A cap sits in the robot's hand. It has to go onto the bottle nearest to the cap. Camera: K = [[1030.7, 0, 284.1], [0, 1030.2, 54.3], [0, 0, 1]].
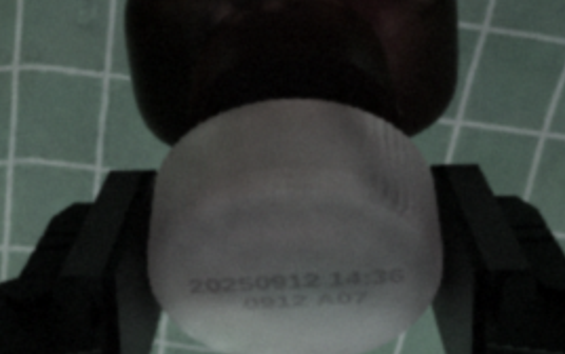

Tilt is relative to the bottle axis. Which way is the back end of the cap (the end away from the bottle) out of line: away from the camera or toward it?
Away from the camera
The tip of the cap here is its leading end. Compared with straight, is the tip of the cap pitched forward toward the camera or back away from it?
The tip is pitched forward toward the camera.
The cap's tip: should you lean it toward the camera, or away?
away
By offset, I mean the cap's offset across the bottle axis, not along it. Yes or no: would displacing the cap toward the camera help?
Yes
